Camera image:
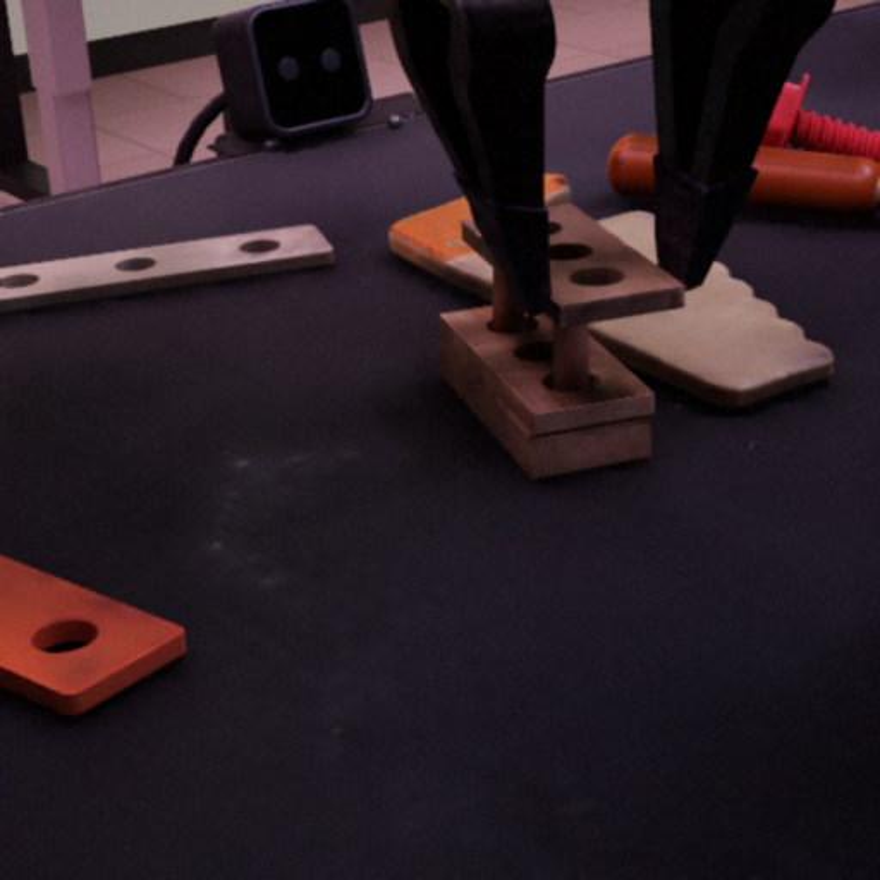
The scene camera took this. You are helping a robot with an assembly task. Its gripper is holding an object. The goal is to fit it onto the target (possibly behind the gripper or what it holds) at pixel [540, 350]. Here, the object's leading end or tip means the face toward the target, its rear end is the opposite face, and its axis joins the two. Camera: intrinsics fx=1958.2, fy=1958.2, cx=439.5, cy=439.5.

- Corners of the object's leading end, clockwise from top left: [462, 240], [572, 223], [685, 307], [560, 328]
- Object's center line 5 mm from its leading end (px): [565, 251]
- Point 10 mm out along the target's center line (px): [539, 311]
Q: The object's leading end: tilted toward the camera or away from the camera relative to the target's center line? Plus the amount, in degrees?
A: Toward, 1°
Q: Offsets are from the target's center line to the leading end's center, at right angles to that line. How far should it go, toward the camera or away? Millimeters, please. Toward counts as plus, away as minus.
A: -6.2 mm
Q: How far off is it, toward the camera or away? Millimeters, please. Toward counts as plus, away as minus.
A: +6.2 mm
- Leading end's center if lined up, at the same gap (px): [537, 264]
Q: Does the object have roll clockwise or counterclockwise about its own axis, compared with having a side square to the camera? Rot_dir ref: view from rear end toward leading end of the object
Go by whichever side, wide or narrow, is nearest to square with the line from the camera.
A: Counterclockwise
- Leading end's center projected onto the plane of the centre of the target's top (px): [569, 359]
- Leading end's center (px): [566, 272]
